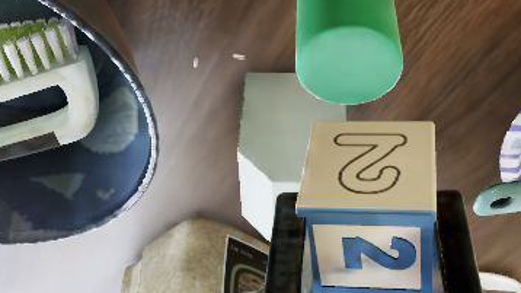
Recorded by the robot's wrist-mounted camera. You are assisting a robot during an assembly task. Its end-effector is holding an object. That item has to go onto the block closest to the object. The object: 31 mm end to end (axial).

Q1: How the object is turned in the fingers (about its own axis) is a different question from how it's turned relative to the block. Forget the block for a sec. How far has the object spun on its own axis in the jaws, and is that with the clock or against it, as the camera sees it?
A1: 2 degrees against the clock

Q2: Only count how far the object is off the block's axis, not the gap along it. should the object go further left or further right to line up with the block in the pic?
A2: further left

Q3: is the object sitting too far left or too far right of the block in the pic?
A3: too far right

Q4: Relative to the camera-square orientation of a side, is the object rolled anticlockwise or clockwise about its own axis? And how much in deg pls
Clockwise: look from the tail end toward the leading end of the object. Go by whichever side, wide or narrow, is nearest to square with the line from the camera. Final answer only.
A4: 6 degrees anticlockwise

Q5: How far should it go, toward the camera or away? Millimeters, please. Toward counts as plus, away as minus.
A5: +17 mm

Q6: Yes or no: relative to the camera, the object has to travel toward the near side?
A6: Yes

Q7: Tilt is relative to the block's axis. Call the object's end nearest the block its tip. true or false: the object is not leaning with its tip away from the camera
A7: false

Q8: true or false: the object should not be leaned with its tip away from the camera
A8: true

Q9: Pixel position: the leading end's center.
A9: (375, 164)

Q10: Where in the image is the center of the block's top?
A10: (349, 69)

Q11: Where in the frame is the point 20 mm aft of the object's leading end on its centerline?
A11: (370, 221)

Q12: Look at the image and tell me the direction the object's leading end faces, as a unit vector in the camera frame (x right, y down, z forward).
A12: [0.12, -0.61, 0.78]

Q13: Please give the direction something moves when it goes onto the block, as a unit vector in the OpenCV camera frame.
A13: [-0.01, -0.70, 0.72]

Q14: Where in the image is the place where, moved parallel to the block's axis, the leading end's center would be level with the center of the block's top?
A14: (370, 111)
